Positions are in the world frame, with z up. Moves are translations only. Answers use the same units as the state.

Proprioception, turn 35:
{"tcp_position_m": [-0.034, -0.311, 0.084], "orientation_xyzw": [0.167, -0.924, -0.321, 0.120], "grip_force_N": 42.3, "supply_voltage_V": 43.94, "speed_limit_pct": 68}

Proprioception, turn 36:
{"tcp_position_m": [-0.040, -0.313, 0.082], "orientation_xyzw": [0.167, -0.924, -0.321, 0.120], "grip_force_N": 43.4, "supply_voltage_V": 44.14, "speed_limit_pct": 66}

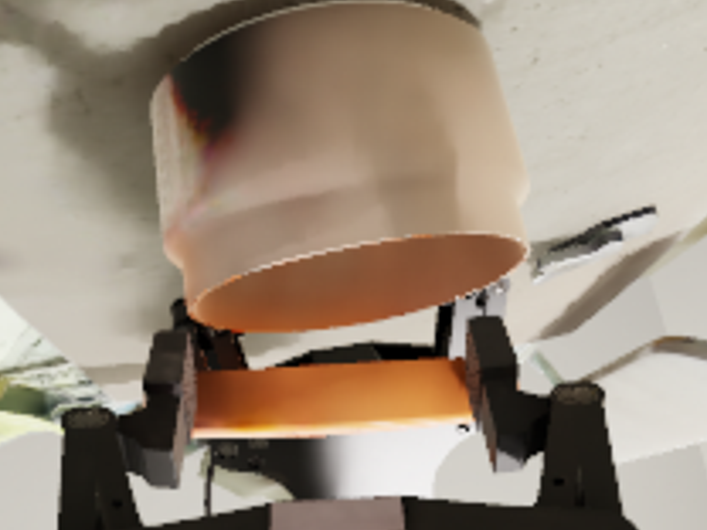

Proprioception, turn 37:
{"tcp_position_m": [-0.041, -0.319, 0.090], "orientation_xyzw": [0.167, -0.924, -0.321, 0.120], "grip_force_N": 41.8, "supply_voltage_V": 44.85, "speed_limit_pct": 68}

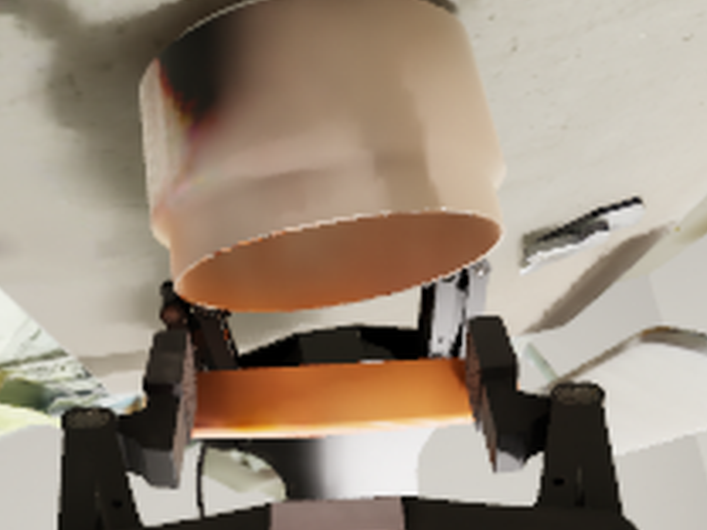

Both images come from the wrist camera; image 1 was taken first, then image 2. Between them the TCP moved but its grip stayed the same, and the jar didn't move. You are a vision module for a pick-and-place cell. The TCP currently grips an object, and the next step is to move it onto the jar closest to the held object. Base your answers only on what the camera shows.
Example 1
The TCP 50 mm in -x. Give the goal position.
[-0.091, -0.319, 0.090]
